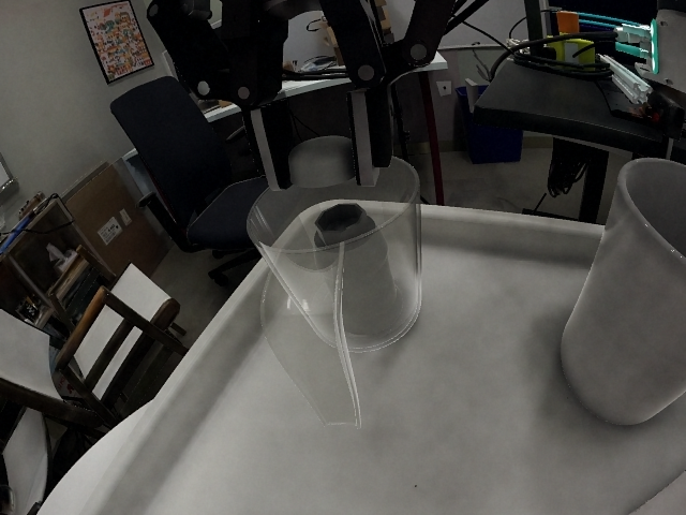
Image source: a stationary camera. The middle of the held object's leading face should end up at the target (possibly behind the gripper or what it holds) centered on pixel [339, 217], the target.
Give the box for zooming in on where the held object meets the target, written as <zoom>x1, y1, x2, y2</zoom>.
<zoom>260, 120, 410, 270</zoom>
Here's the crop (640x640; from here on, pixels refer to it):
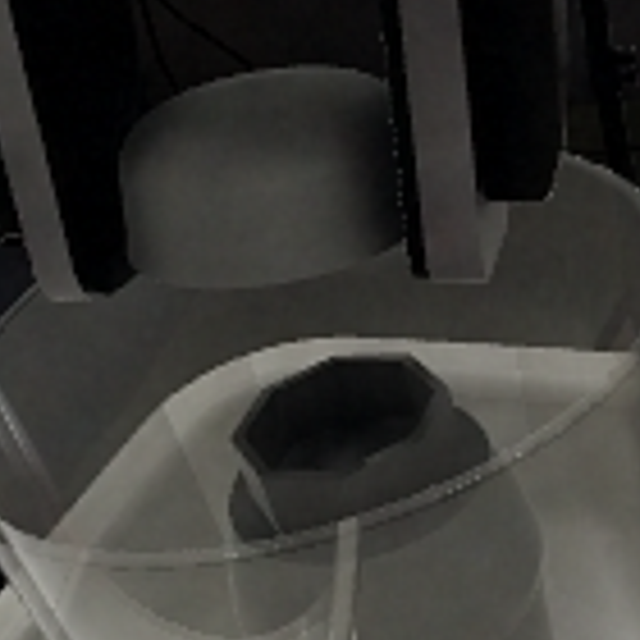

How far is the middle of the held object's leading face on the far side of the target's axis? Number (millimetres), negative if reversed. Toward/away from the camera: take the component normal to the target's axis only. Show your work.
Bottom at [278, 218], target at [337, 413]
Gap along the axis ≈ 25.4 mm
Pushed straight on, it lands at [343, 421]
Its miss has a component of 9.4 px closer to the camera
Scale that way ≈ 4.84 px/mm
Offset = 9.4 / 4.84 = 1.9 mm
Answer: -1.9

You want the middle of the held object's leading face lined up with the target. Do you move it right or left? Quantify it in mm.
left, 0.3 mm

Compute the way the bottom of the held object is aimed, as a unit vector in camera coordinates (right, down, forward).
[0.14, 0.77, 0.62]

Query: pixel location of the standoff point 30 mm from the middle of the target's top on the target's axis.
[260, 172]

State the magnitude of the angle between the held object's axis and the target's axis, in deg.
7 degrees
